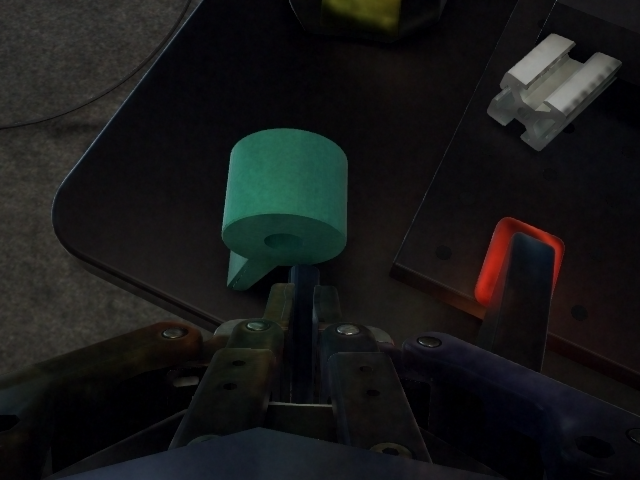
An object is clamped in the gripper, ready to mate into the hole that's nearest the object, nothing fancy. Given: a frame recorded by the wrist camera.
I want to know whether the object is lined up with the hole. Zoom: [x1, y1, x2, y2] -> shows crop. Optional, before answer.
[200, 220, 370, 390]
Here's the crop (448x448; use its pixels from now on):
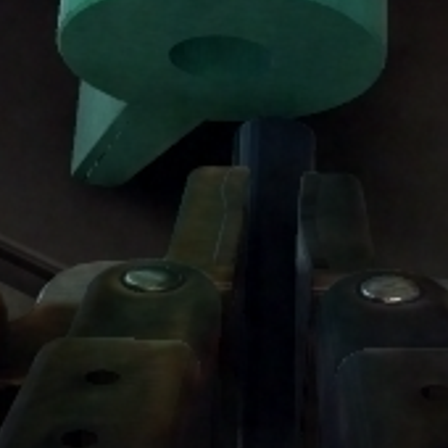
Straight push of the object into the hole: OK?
No. Swing the object's rear end 6° away from the camera, pivoting on its leading end. Move the object 6.8 mm left and 15.3 mm toward the camera. Then push it straight in.
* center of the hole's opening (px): (221, 58)
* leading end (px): (274, 134)
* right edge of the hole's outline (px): (274, 61)
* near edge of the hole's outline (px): (222, 35)
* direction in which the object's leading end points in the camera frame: [0.02, -0.85, 0.52]
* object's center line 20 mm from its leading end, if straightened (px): (267, 290)
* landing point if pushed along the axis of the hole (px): (275, 113)
